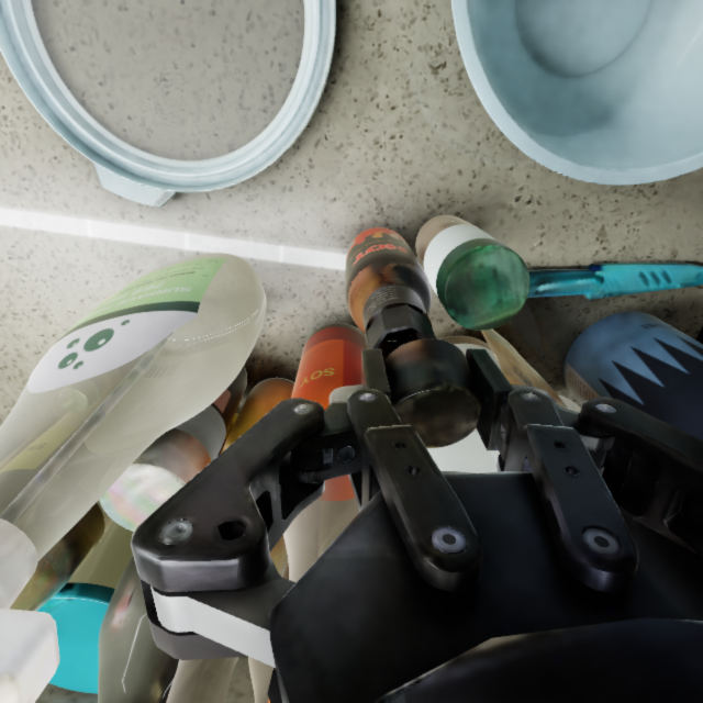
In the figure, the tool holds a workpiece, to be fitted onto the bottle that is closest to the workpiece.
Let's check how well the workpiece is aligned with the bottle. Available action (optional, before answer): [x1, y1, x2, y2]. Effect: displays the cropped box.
[320, 270, 490, 440]
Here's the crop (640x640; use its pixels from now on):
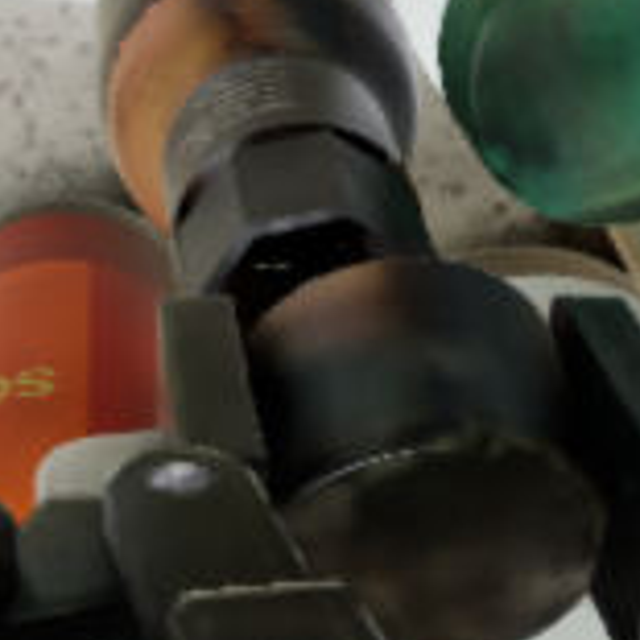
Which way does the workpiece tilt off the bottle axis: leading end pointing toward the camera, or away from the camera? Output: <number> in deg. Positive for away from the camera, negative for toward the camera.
-15
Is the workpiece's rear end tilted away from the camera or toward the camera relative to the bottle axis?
Away
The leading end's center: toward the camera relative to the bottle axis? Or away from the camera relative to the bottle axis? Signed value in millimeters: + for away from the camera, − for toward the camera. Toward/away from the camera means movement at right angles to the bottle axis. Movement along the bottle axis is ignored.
6
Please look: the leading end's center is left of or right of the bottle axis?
Right
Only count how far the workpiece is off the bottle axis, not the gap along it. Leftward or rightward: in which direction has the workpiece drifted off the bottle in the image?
Rightward
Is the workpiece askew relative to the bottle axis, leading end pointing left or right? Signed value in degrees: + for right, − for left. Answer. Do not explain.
4
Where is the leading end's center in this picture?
[391, 380]
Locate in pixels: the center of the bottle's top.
[321, 325]
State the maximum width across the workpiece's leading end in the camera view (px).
330
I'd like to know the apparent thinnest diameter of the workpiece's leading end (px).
232
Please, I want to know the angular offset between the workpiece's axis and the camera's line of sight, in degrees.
45
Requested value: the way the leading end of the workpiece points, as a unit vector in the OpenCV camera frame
[-0.01, -0.66, 0.75]
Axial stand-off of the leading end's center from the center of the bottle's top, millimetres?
5 mm
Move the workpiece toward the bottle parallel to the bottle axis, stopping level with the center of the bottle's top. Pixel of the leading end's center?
[383, 357]
